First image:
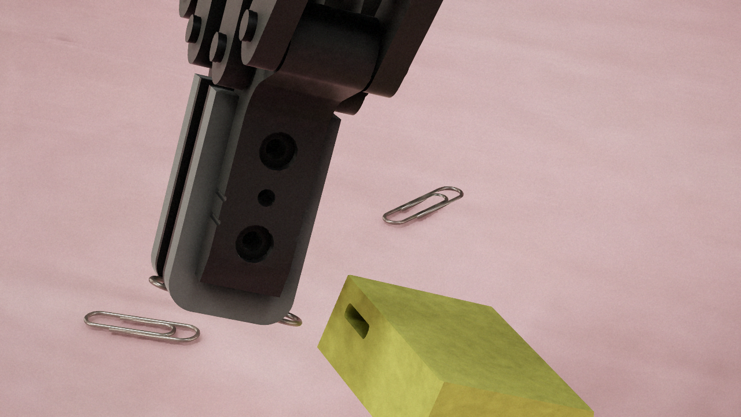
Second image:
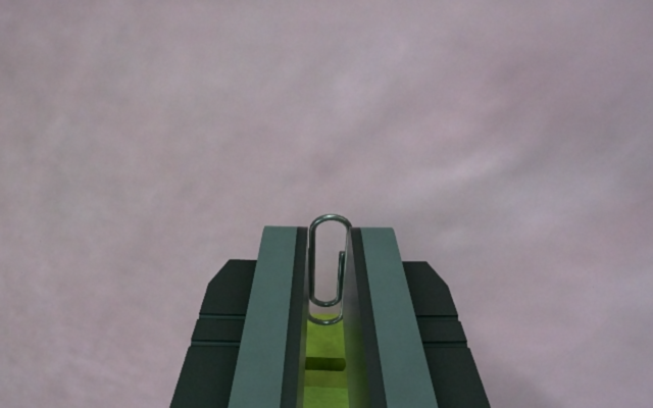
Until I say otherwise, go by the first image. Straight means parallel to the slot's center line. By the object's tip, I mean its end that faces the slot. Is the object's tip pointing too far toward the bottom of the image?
Yes
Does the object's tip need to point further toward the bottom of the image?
No
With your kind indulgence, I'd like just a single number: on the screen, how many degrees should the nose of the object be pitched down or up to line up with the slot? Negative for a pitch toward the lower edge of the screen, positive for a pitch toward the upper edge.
+3°
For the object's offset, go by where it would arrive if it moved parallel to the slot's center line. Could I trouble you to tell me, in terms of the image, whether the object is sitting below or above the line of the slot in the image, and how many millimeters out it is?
Below, 2.2 mm
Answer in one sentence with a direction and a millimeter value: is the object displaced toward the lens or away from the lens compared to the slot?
It is displaced 2.8 mm away from the lens.
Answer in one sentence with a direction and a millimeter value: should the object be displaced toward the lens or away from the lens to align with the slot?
It should be displaced 2.8 mm toward the lens.
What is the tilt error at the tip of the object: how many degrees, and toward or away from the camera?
12° toward the camera
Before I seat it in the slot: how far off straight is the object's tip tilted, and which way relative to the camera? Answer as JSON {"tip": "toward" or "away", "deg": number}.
{"tip": "toward", "deg": 12}
